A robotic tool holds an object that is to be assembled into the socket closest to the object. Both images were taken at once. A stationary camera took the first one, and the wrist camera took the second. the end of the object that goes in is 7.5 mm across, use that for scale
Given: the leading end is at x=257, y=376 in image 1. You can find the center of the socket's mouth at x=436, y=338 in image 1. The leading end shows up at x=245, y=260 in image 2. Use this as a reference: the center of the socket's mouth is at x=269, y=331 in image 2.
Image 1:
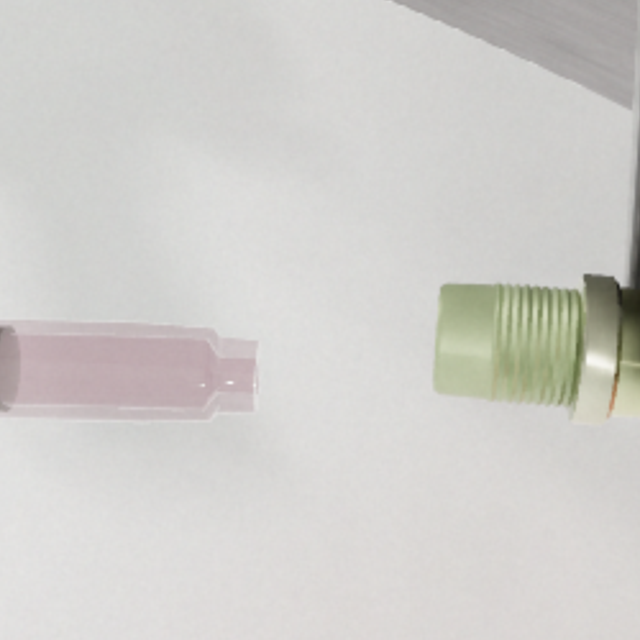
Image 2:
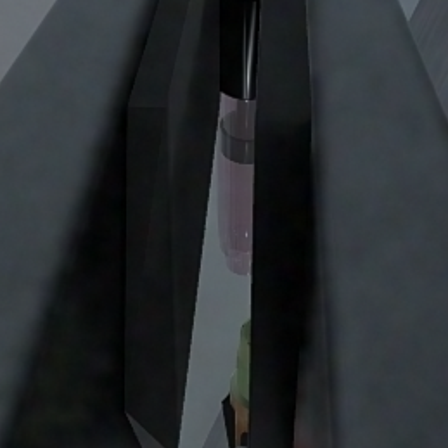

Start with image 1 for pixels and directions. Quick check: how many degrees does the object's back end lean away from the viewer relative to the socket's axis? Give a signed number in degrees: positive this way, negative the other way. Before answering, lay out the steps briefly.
Leading end at x=257, y=376
10 mm back along its center line: x=127, y=371
If it were straight, that would be at x=131, y=371
The difference has a component of 4.2 px toward the viewer
At about 4.03 px/mm, that's 4.2 / 4.03 = 1.0 mm
Its back end leans asin(1.0 / 10) = 6° that way, so its leading end points away from the viewer
Answer: -6
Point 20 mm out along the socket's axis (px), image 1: x=174, y=326
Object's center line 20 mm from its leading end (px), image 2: x=246, y=144
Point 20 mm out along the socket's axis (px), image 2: x=272, y=218
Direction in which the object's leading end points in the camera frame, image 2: [-0.02, 0.84, 0.54]
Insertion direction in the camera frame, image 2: [-0.01, 0.89, 0.45]
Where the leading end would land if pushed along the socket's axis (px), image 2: x=244, y=333
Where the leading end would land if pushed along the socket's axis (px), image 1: x=433, y=386
